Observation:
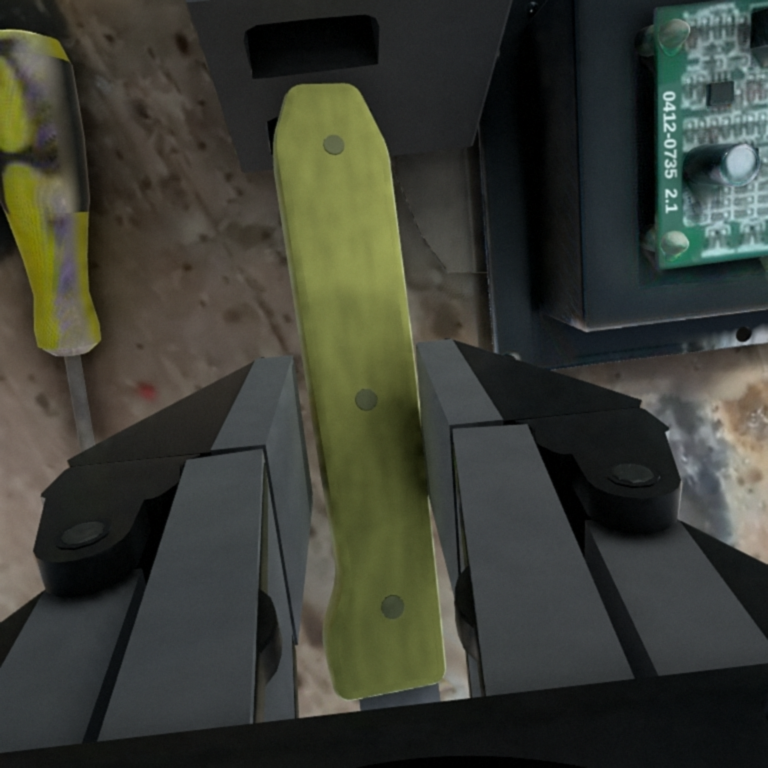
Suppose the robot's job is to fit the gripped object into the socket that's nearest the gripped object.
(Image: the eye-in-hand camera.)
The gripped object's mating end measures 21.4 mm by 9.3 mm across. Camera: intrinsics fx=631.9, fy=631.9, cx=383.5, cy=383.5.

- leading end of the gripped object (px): [321, 92]
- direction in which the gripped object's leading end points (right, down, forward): [-0.13, -0.99, 0.11]
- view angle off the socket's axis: 48 degrees
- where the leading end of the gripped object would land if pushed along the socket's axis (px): [314, 46]
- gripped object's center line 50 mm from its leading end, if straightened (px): [357, 339]
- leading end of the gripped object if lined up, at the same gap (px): [319, 93]
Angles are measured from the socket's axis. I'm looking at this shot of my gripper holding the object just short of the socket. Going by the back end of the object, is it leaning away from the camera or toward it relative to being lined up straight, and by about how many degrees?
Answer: Away from the camera, 7°
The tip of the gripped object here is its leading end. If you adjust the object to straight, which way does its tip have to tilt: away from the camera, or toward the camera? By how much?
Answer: Away from the camera, 7 degrees
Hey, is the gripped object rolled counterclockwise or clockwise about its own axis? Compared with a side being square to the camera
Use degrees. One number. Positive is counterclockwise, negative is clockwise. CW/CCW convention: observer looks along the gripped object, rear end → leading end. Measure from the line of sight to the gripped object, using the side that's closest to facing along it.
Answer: -8
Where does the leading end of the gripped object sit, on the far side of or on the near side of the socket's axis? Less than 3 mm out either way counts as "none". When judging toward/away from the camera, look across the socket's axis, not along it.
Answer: none
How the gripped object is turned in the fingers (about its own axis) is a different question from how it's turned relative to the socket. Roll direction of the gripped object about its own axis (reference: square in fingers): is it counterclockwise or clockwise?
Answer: clockwise
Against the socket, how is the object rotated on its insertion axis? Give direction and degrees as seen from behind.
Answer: Clockwise 7°
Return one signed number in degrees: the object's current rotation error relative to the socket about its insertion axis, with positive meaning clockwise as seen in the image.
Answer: 7
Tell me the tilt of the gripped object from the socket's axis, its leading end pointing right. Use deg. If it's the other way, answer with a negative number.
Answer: 1
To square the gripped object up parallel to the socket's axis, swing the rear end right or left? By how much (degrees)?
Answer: right, 1 degree
